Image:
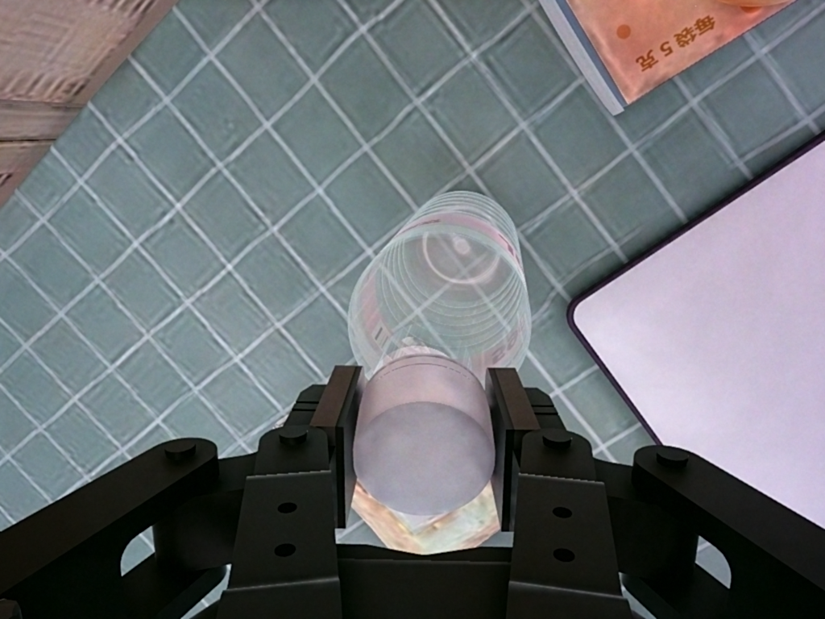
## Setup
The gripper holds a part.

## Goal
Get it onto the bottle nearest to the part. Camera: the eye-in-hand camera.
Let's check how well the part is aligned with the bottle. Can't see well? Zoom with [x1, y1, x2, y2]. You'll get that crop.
[280, 320, 530, 570]
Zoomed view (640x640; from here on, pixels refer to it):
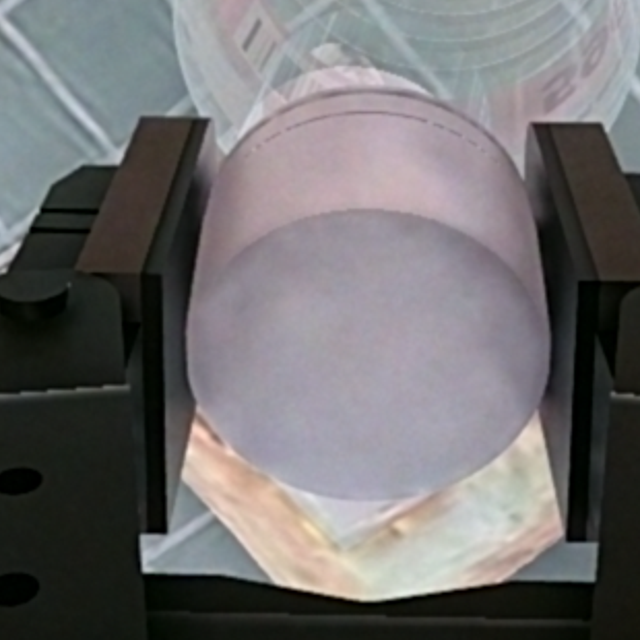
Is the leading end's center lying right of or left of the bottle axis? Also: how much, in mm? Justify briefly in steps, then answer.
Leading end at (368, 227), bottle at (353, 185)
Gap along the axis ≈ 13.3 mm
Pushed straight on, it lands at (382, 172)
Its miss has a component of 24.5 px right
Scale that way ≈ 9.74 px/mm
Offset = 24.5 / 9.74 = 2.5 mm
=> 2.5 mm right
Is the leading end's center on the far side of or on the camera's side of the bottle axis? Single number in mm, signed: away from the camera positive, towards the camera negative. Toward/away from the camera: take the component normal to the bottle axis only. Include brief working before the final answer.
Leading end at (368, 227), bottle at (353, 185)
Gap along the axis ≈ 13.3 mm
Pushed straight on, it lands at (382, 172)
Its miss has a component of 21.0 px towards the camera
Scale that way ≈ 8.96 px/mm
Offset = 21.0 / 8.96 = 2.3 mm
=> -2.3
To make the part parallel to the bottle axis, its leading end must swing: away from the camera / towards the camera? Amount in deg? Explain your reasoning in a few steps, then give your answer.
Leading end at (368, 227)
20 mm back along its center line: (367, 357)
If it were straight, that would be at (342, 328)
The difference has a component of 23.2 px away from the camera
At about 10.67 px/mm, that's 23.2 / 10.67 = 2.2 mm
Its back end leans asin(2.2 / 20) = 6° that way, so its leading end points towards the camera
=> 6° away
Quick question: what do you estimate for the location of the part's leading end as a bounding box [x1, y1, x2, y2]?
[207, 83, 530, 359]
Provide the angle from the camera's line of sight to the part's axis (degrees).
33
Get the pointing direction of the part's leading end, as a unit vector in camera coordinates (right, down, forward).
[0.02, -0.41, 0.91]
